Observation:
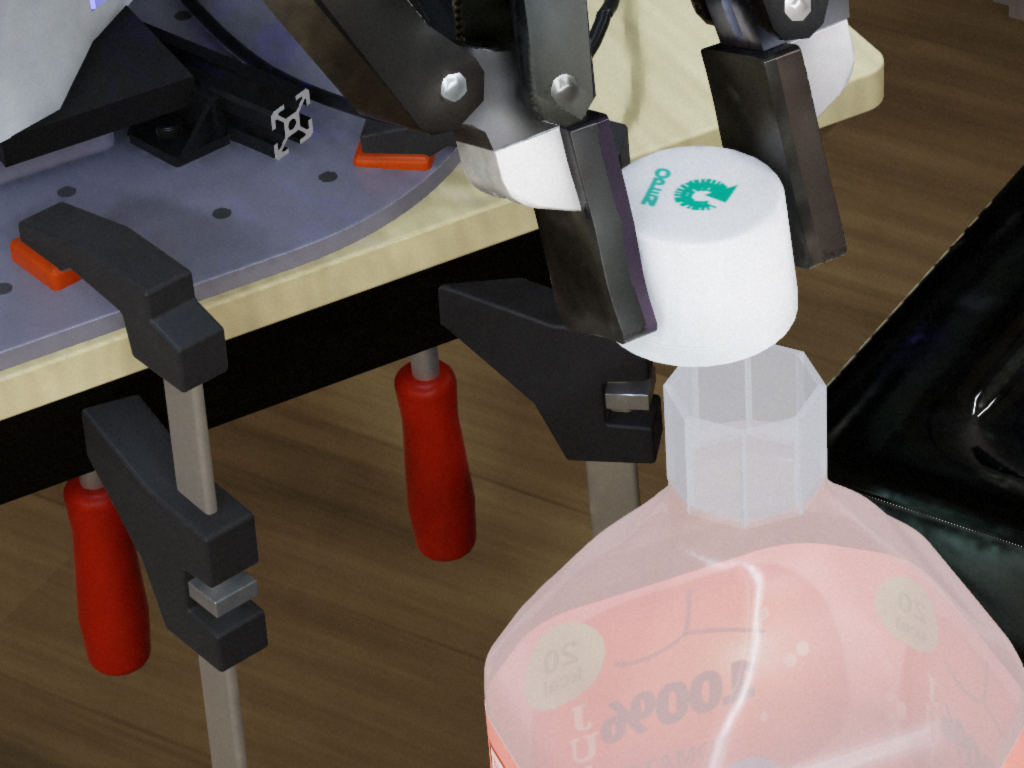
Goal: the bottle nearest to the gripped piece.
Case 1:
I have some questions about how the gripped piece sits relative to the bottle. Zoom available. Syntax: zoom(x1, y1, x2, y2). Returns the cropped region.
zoom(470, 80, 890, 500)
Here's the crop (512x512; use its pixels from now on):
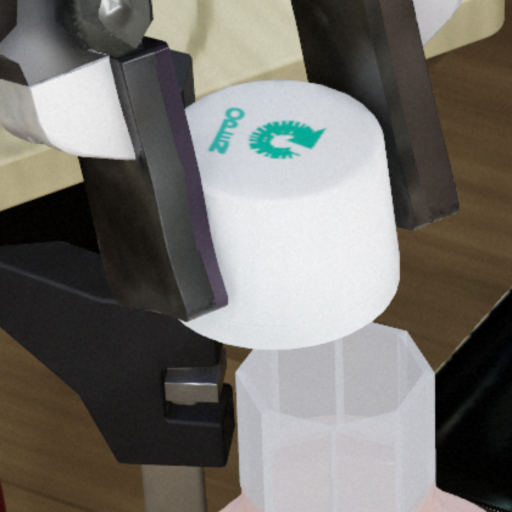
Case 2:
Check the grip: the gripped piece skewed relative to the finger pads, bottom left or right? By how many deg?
0°
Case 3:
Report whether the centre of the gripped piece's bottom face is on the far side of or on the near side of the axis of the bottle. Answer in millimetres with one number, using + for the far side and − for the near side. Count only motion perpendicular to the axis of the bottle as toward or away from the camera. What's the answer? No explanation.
-1.2
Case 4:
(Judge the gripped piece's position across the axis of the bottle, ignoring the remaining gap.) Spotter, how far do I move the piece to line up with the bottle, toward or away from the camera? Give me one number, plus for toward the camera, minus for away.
-1.2 mm
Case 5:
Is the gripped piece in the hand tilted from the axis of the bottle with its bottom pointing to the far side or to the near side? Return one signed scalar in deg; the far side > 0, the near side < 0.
+1
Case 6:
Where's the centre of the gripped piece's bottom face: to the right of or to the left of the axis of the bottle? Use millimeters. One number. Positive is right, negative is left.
-7.1
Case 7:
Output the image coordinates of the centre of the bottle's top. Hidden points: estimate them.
(334, 372)
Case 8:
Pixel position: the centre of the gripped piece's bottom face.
(279, 278)
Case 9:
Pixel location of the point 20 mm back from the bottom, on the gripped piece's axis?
(274, 158)
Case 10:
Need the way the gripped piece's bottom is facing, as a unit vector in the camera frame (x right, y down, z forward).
[0.06, 0.79, 0.61]
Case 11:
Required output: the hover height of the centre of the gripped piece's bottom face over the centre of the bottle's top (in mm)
17.2 mm
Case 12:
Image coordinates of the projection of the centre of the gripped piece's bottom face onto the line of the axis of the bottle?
(332, 272)
